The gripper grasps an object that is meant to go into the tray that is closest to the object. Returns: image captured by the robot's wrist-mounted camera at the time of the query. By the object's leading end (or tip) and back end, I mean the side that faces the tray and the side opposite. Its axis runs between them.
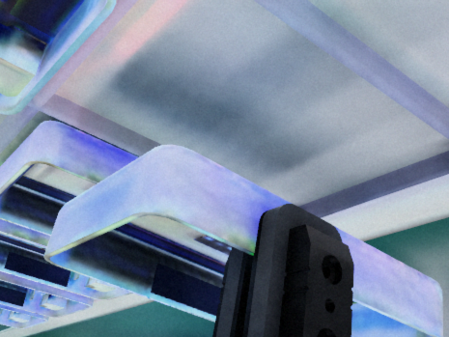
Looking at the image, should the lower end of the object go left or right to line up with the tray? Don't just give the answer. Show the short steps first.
Leading end at (252, 243), tray at (257, 133)
Gap along the axis ≈ 34.3 mm
Pushed straight in, it lands at (259, 150)
Its miss has a component of 3.0 px right
Scale that way ≈ 2.99 px/mm
Offset = 3.0 / 2.99 = 1.0 mm
So: left
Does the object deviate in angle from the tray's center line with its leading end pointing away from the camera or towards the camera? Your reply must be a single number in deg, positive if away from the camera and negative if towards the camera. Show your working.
If it were straight, the object would be seen about 68° from end-on
It's seen about 69° from end-on
Its back end leans 69 - 68 = 1° away from the camera, so its leading end points towards the camera
So: -1
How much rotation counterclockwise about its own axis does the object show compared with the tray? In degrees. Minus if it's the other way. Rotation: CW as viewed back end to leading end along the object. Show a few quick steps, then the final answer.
Across its leading end, its midline runs from (104, 175) to (361, 294)
Matched to the tray, that would run from (105, 174) to (360, 294)
So it's rolled about 1° counterclockwise
So: +1
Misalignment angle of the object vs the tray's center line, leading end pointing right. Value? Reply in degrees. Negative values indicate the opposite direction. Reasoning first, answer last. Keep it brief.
Leading end at (252, 243)
10 mm back along its center line: (247, 273)
If it were straight, that would be at (249, 273)
The difference has a component of 2.2 px left
At about 3.28 px/mm, that's 2.2 / 3.28 = 0.7 mm
Its back end leans asin(0.7 / 10) = 4° that way, so its leading end points right
So: +4
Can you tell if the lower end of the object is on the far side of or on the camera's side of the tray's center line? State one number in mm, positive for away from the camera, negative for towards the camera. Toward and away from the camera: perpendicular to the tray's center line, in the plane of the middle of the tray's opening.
+10.3
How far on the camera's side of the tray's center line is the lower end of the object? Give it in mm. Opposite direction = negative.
-10.3
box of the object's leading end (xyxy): [58, 132, 448, 302]
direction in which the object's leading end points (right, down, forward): [0.18, -0.88, 0.44]
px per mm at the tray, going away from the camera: 1.7
